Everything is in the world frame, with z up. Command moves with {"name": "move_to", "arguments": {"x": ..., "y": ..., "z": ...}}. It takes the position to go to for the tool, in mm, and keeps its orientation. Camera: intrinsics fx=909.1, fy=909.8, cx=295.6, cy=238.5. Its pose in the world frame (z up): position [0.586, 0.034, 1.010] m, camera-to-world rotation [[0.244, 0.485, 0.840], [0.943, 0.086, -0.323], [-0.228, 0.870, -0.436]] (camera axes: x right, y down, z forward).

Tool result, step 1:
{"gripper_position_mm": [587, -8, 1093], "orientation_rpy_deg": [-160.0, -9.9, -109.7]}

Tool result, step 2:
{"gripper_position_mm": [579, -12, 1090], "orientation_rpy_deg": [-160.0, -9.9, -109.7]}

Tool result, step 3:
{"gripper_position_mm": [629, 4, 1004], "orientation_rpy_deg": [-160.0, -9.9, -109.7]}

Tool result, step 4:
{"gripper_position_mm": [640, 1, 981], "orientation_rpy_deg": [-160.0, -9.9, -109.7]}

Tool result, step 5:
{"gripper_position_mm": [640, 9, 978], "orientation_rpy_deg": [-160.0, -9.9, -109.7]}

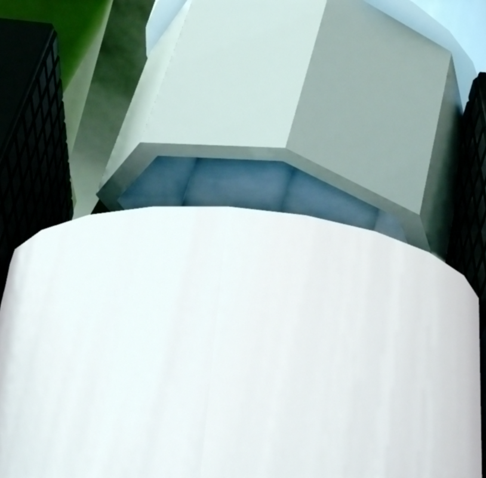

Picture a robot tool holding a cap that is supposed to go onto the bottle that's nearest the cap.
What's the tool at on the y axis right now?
9 mm
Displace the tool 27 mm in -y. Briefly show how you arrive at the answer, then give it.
Now at [640, 9, 978]
Move by [0, -27, 0]
x: 640 + 0 = 640
y: 9 - 27 = -18
z: 978 + 0 = 978
=> {"name": "move_to", "arguments": {"x": 640, "y": -18, "z": 978}}
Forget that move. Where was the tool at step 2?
[579, -12, 1090]
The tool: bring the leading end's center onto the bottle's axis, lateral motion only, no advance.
{"name": "move_to", "arguments": {"x": 642, "y": 9, "z": 978}}
